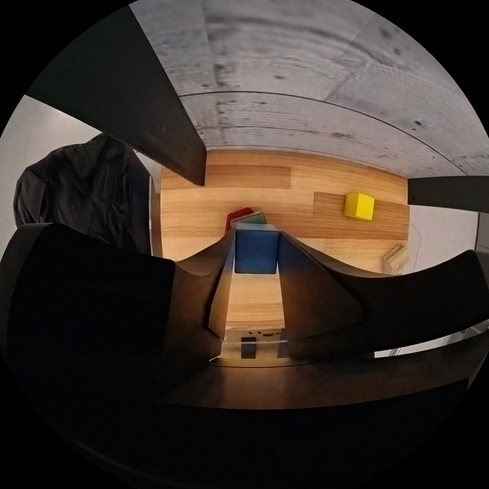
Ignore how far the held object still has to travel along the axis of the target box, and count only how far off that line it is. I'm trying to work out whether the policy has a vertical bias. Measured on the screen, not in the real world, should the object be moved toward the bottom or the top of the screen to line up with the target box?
Top

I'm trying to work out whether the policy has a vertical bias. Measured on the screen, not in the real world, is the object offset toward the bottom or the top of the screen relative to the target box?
Bottom

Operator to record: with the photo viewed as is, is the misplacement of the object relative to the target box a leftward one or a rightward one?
Rightward

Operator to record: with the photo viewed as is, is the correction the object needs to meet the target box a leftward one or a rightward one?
Leftward

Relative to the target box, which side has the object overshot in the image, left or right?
Right

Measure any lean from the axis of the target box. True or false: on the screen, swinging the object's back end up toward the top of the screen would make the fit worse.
False

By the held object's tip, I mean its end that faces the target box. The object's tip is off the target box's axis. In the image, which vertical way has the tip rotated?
Up

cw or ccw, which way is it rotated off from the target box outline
cw

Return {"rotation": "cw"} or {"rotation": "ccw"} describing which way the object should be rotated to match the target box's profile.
{"rotation": "ccw"}
